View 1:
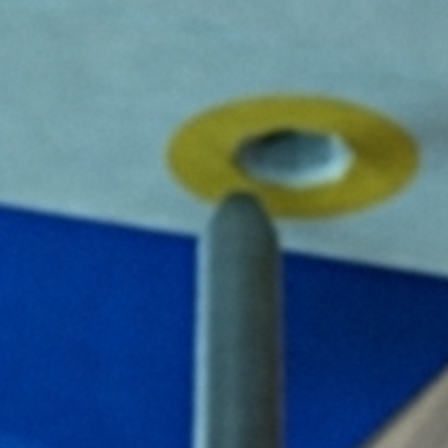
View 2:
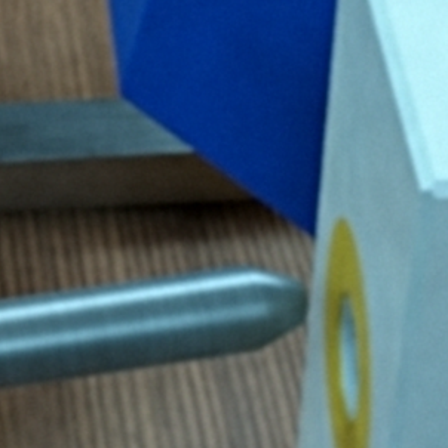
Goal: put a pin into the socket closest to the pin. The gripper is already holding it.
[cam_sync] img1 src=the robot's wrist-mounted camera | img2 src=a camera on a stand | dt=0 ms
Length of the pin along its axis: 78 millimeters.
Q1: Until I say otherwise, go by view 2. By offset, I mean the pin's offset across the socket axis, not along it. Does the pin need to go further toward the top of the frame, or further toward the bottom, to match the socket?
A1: Further toward the bottom
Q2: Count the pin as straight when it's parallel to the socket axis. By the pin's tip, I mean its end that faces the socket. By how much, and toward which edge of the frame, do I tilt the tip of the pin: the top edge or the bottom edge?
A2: 5° toward the bottom edge
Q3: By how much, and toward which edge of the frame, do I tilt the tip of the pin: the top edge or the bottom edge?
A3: 5° toward the bottom edge
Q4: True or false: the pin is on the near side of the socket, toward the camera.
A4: True
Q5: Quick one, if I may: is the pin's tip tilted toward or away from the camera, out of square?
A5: Away
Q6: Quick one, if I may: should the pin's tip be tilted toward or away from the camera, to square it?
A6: Toward
